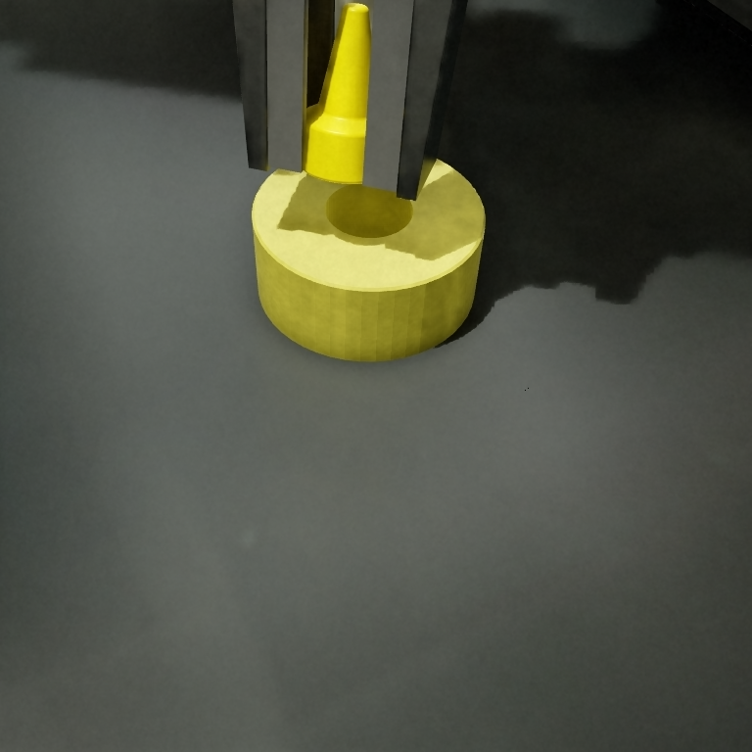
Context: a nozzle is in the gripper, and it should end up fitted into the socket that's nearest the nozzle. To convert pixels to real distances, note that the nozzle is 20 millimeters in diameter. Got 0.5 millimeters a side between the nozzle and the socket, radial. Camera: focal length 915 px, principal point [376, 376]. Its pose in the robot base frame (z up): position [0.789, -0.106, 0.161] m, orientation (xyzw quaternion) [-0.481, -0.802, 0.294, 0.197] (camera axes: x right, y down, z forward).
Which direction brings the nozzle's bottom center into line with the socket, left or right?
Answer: right
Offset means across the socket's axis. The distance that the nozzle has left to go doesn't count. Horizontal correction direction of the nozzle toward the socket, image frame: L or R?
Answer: R
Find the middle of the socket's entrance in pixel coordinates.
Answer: [369, 209]
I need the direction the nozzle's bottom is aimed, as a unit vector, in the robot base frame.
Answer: [0.24, 0.06, -0.97]
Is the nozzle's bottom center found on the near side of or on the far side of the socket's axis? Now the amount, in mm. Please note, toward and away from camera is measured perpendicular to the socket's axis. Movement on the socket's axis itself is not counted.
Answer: near side, 6.6 mm
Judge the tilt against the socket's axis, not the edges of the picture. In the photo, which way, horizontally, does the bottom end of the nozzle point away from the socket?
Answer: Left
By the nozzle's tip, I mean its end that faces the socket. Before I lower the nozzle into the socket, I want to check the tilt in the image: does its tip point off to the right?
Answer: No
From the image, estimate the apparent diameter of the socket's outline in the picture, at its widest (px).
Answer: 88 px
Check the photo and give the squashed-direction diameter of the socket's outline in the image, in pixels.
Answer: 55 px
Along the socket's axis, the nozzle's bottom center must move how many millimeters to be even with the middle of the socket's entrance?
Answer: 16.6 mm
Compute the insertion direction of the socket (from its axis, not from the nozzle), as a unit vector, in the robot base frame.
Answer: [0.00, 0.00, -1.00]
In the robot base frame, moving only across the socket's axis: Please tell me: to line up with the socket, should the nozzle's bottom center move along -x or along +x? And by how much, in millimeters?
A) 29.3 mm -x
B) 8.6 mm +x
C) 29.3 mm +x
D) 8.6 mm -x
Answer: D
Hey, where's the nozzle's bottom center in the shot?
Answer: [343, 167]
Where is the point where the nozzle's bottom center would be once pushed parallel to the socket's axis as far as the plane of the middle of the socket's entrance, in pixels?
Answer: [343, 226]
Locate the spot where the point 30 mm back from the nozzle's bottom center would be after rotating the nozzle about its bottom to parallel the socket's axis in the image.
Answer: [344, 39]
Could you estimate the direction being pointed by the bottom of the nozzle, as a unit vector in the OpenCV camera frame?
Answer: [-0.09, 0.82, 0.57]
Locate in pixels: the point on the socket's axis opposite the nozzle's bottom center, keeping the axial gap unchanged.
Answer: [371, 150]
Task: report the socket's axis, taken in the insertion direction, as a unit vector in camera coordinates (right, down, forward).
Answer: [-0.03, 0.66, 0.75]
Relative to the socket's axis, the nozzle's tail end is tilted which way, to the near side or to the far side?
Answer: far side
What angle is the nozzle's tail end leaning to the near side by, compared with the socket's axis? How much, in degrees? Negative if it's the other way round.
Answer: -13.8
